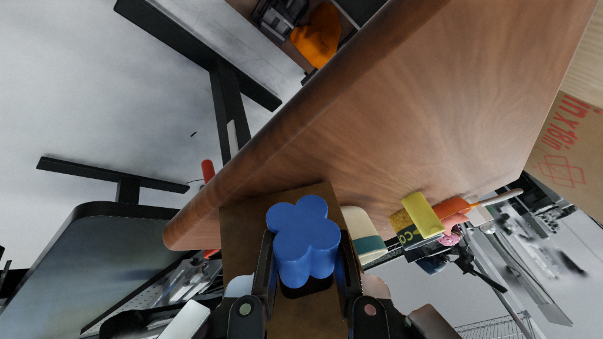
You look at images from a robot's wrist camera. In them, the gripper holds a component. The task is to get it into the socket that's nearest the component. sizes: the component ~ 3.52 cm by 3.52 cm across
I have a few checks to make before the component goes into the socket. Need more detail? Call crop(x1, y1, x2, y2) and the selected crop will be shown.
crop(230, 199, 370, 339)
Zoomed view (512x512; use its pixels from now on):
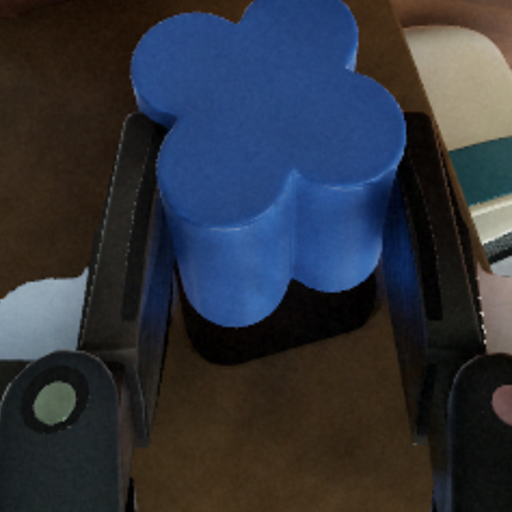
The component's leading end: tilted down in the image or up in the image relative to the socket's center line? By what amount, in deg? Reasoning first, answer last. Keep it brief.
Leading end at (267, 208)
30 mm back along its center line: (264, 124)
If it were straight, that would be at (264, 168)
The difference has a component of 44.6 px up in the image
At about 6.74 px/mm, that's 44.6 / 6.74 = 6.6 mm
Its back end leans asin(6.6 / 30) = 13° that way, so its leading end points down in the image
Answer: down, 13 deg
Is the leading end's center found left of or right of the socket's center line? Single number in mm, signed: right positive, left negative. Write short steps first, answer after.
Leading end at (267, 208), socket at (267, 228)
Gap along the axis ≈ 9.2 mm
Pushed straight in, it lands at (267, 217)
Its miss has a component of 0.4 px right
Scale that way ≈ 5.33 px/mm
Offset = 0.4 / 5.33 = 0.1 mm
Answer: 0.1
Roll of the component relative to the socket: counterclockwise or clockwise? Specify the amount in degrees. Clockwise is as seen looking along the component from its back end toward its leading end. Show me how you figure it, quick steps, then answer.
Across its leading end, its midline runs from (171, 240) to (358, 177)
Matched to the socket, that would run from (169, 232) to (360, 184)
So it's rolled about 4° counterclockwise
Answer: counterclockwise, 4 deg
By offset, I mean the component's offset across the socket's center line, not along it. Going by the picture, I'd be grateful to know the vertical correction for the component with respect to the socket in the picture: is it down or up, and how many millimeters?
Down, 1.9 mm
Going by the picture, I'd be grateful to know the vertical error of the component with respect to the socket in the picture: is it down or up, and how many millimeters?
Up, 1.9 mm
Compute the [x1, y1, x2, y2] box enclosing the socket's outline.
[142, 99, 405, 380]
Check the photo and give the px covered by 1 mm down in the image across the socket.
5.7
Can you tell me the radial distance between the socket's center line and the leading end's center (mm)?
1.9 mm
